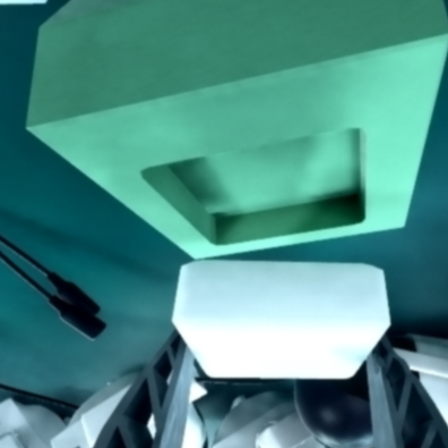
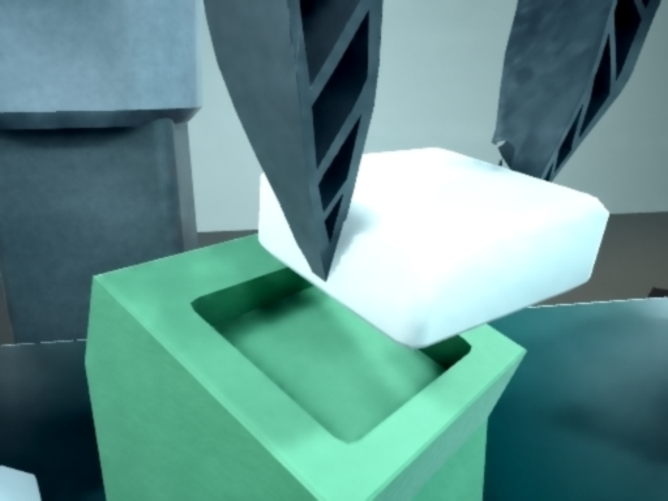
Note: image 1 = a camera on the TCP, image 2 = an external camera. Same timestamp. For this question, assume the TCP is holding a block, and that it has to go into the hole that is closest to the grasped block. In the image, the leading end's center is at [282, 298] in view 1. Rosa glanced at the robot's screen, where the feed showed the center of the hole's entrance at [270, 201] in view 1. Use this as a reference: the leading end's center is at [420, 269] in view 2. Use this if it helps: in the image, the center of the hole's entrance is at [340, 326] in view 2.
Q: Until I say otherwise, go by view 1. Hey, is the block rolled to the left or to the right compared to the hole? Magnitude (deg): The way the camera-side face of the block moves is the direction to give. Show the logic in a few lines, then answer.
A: Across its leading end, its midline runs from [200, 297] to [362, 300]
Matched to the hole, that would run from [205, 305] to [364, 291]
So it's rolled about 14° to the right
Answer: Right, 14°

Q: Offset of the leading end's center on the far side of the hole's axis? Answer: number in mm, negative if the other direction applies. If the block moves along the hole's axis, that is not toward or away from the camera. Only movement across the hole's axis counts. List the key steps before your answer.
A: View 1: leading end at [282, 298], hole at [270, 201]
View 2: leading end at [420, 269], hole at [340, 326]
Let g be the gap along the axis, d the offset away from view 1's camera, and s the offset to the right in view 1
s ≈ 1.2 mm
In view 1 it looks 32.4 mm out along the axis: 0.87 g + 0.5 d = 32.4
In view 2 it looks 18.4 mm out along the axis: 0.82 g - 0.36 d + 0.45 s = 18.4
Solving: g = 28.5 mm, d = 15.3 mm
Answer: 15.3

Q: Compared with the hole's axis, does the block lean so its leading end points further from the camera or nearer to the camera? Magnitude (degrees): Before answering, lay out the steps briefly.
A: If it were straight, the block would be seen about 75° from end-on
It's seen about 64° from end-on
Its back end leans 75 - 64 = 11° nearer to the camera, so its leading end points further from the camera
Answer: Further, 11°

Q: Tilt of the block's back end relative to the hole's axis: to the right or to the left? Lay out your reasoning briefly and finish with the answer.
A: Leading end at [282, 298]
20 mm back along its center line: [281, 355]
If it were straight, that would be at [287, 357]
The difference has a component of 5.5 px to the left
At about 3.11 px/mm, that's 5.5 / 3.11 = 1.8 mm
Its back end leans asin(1.8 / 20) = 5° that way, so its leading end points to the right
Answer: Left

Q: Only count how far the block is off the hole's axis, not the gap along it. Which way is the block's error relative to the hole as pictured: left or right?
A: Right
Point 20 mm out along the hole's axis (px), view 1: [275, 259]
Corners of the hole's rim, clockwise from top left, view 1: [133, 170], [366, 124], [365, 222], [214, 246]
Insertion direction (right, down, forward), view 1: [-0.09, -0.96, 0.28]
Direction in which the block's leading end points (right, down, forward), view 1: [-0.01, -0.88, 0.47]
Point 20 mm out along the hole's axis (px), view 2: [363, 264]
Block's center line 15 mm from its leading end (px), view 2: [430, 207]
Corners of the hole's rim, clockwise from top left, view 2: [184, 302], [335, 250], [476, 347], [347, 449]
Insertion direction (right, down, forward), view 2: [-0.28, 0.84, 0.47]
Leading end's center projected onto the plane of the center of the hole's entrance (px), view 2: [380, 362]
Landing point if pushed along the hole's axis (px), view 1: [276, 222]
